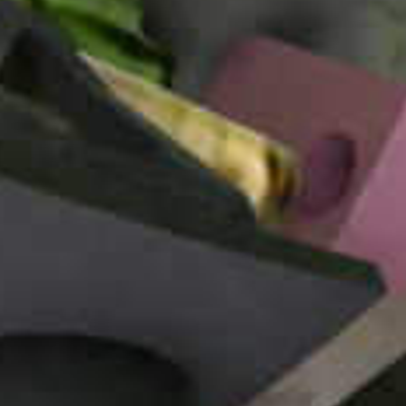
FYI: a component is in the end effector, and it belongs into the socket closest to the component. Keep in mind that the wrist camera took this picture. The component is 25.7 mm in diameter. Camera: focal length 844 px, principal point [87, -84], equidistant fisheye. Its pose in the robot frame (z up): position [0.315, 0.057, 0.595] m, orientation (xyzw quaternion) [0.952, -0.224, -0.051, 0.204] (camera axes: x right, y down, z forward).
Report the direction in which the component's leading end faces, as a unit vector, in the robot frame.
[0.55, -0.83, 0.02]
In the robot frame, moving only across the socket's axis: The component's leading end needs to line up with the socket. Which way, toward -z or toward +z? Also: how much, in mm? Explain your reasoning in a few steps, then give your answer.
Move toward the bottom of the picture ≈ -10.4 mm, along [-0.72, -0.45, 0.52]
Move further from the camera ≈ 5.2 mm, along [-0.44, -0.28, -0.85]
z: -10.4 × 0.52 + 5.2 × -0.85 = -9.8 mm
So: 9.8 mm -z
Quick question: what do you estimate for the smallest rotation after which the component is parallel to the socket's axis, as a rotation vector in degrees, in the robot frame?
[1, 0, -1]
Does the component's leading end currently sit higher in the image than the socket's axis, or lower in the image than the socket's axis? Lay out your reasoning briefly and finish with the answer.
Leading end at [275, 194], socket at [323, 175]
Gap along the axis ≈ 15.1 mm
Pushed straight in, it lands at [317, 212]
Its miss has a component of 36.9 px toward the bottom of the picture
Scale that way ≈ 3.56 px/mm
Offset = 36.9 / 3.56 = 10.4 mm
So: lower
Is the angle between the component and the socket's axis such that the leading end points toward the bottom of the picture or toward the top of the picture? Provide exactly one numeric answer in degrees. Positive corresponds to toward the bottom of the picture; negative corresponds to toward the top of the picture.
-1
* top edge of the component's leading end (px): [294, 154]
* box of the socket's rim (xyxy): [292, 131, 356, 219]
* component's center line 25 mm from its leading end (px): [199, 161]
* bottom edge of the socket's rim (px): [302, 218]
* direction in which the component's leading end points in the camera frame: [0.87, 0.46, 0.19]
